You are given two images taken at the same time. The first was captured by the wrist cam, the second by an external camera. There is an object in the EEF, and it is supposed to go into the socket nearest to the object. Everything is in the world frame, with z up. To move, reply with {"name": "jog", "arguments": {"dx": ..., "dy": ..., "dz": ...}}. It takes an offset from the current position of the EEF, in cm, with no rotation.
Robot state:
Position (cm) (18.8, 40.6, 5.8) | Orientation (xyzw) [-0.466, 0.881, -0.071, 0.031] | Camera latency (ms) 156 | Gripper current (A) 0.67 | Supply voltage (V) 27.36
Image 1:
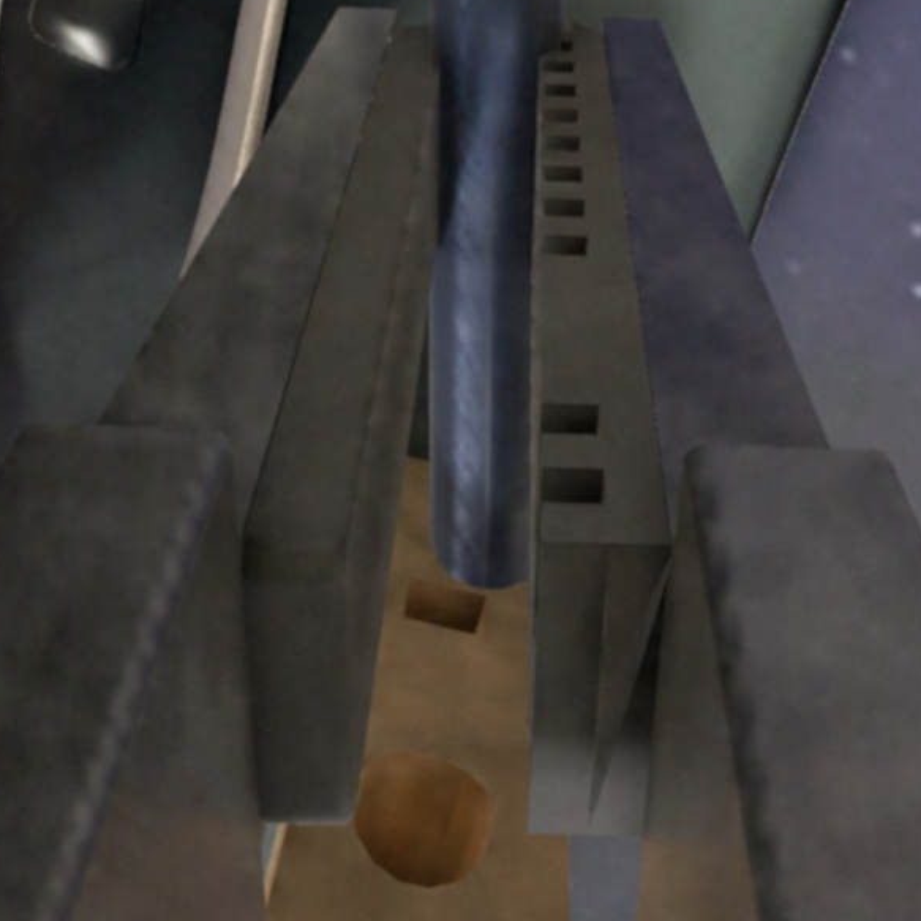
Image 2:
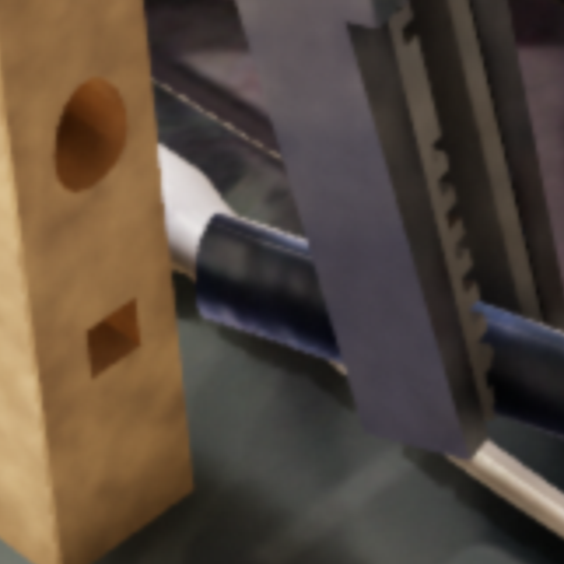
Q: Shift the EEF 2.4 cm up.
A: {"name": "jog", "arguments": {"dx": 0.0, "dy": 0.0, "dz": 2.4}}
